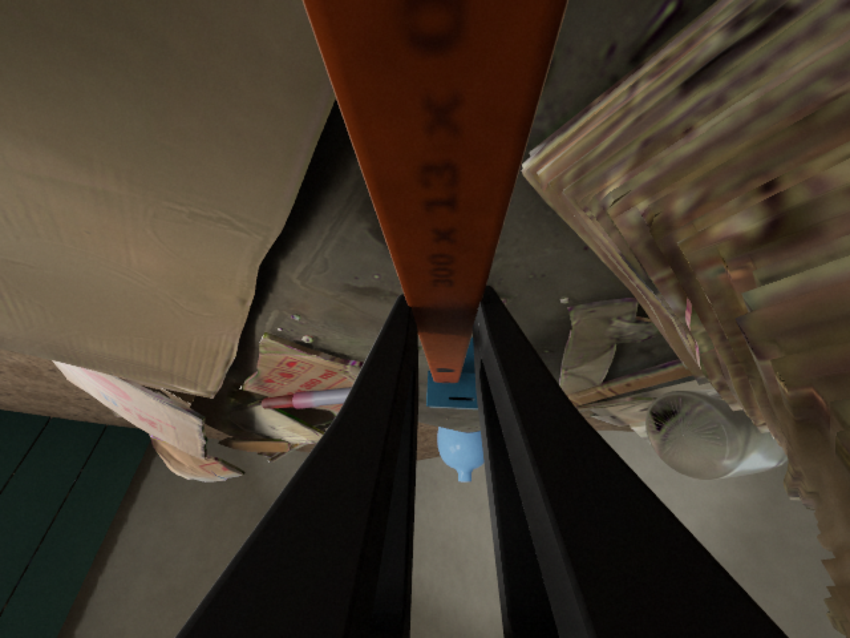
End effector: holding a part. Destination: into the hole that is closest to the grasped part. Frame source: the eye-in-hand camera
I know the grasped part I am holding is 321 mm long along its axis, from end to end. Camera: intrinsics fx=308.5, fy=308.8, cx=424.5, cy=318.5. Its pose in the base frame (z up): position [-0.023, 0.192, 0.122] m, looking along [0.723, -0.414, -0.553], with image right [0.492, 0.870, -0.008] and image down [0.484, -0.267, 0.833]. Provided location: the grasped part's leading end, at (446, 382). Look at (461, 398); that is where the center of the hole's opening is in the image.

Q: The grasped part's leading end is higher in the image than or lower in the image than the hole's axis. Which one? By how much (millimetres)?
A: higher, 9.5 mm
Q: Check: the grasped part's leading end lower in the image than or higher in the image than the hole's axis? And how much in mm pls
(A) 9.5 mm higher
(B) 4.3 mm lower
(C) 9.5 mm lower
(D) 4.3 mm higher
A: A
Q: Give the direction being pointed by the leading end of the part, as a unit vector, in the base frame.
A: [0.87, -0.41, -0.27]
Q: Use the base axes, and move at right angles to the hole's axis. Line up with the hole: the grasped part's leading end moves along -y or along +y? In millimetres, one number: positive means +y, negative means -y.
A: +6.9
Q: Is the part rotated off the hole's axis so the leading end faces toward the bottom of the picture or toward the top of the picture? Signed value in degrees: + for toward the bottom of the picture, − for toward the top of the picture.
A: +0.8
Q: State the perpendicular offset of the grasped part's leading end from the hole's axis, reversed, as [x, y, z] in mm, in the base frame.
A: [6.3, 6.9, 9.3]
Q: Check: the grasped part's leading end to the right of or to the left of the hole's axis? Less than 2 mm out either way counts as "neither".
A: left
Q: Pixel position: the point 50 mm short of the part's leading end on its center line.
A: (445, 370)
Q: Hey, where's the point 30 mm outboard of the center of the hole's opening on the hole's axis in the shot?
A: (464, 396)
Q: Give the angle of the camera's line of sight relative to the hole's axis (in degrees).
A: 3.5 degrees
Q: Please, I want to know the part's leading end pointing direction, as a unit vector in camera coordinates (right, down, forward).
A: [0.07, 0.31, 0.95]
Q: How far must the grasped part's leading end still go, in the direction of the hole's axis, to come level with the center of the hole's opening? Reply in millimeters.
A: Can't tell exactly from nearly end-on: roughly 0 to 8 mm. A look from the side would settle it.
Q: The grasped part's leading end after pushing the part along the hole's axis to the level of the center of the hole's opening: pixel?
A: (446, 382)
